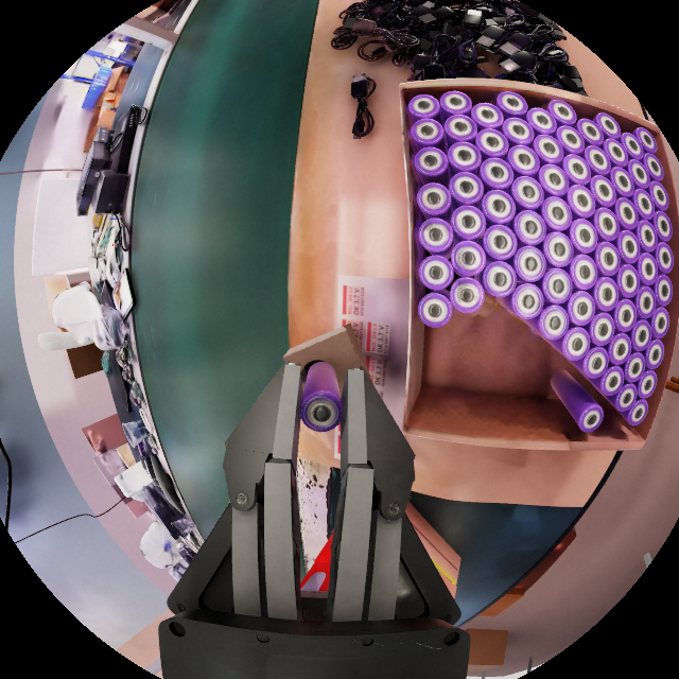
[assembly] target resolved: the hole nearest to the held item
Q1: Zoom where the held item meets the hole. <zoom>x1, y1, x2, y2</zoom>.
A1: <zoom>250, 310, 360, 420</zoom>
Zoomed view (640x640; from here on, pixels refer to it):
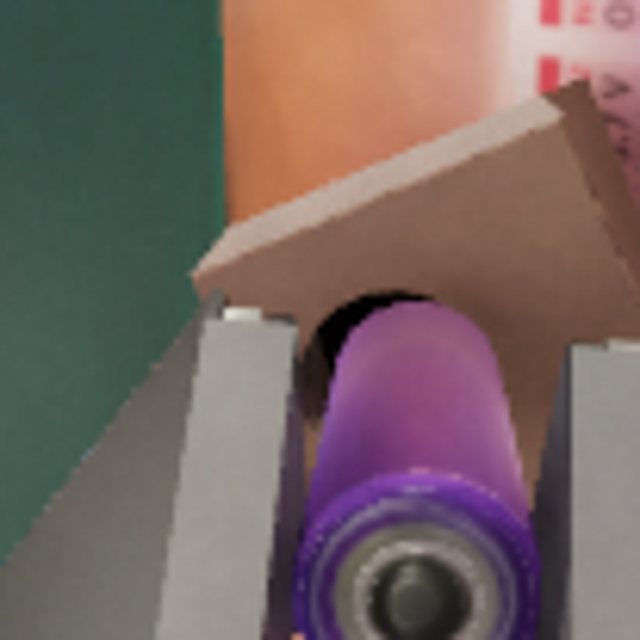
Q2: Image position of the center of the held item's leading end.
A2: (417, 379)
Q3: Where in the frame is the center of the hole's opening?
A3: (394, 383)
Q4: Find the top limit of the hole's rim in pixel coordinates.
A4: (392, 290)
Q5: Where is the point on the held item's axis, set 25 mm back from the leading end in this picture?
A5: (416, 443)
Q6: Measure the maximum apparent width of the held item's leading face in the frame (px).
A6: 165
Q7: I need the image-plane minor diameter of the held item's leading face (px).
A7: 156
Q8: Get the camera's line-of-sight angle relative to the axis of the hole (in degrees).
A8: 15
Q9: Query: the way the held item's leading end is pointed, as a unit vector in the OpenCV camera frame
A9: [-0.06, -0.11, 0.99]
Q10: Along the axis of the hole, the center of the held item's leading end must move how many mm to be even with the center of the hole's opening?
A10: Can't tell exactly from nearly end-on: roughly 0 to 13 mm. A side view would help.
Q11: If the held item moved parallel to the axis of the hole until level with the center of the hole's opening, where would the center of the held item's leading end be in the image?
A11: (417, 365)
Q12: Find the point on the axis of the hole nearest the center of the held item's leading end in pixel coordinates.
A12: (392, 397)
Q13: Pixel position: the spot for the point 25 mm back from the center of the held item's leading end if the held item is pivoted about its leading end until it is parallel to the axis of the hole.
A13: (415, 445)
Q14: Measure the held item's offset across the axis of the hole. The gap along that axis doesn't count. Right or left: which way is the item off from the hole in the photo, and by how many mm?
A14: Right, 2.7 mm
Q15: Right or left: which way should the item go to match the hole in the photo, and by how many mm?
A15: Left, 2.7 mm
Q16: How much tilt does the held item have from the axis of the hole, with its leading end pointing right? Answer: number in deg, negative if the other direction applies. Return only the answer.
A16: 0
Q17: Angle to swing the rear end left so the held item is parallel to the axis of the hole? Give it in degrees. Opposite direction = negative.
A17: 0
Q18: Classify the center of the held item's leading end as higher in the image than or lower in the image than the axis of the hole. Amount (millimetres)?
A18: 2.1 mm higher
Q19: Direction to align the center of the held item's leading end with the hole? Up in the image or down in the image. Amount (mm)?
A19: 2.1 mm down
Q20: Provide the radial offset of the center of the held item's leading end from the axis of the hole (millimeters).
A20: 3.4
